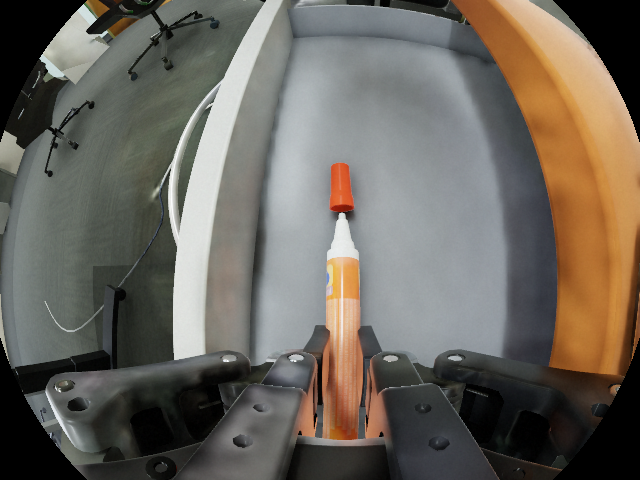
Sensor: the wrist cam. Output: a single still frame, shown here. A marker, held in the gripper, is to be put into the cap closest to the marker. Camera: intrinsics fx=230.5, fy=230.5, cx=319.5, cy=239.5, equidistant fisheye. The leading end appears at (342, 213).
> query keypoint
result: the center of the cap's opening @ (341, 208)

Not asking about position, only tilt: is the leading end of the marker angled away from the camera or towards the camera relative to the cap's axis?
Away
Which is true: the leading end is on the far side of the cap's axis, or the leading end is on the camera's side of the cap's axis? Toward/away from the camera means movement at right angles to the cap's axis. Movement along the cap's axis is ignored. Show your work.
Leading end at (342, 213), cap at (341, 208)
Gap along the axis ≈ 4.4 mm
Pushed straight in, it lands at (341, 206)
Its miss has a component of 2.4 px towards the camera
Scale that way ≈ 0.54 px/mm
Offset = 2.4 / 0.54 = 4.4 mm
Answer: Camera's side
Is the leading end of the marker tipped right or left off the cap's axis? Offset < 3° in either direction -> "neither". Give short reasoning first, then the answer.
Leading end at (342, 213)
50 mm back along its center line: (343, 305)
If it were straight, that would be at (344, 305)
The difference has a component of 1.5 px left
At about 2.01 px/mm, that's 1.5 / 2.01 = 0.7 mm
Its back end leans asin(0.7 / 50) = 1° that way, so its leading end points right
Answer: neither
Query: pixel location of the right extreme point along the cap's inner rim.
(353, 208)
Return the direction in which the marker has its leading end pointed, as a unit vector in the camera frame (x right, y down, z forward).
[0.03, -0.90, 0.44]
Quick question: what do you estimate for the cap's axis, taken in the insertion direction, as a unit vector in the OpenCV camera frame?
[-0.02, -0.99, 0.17]
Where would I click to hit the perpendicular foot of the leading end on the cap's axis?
(342, 215)
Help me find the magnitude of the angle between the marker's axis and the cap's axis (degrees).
16°
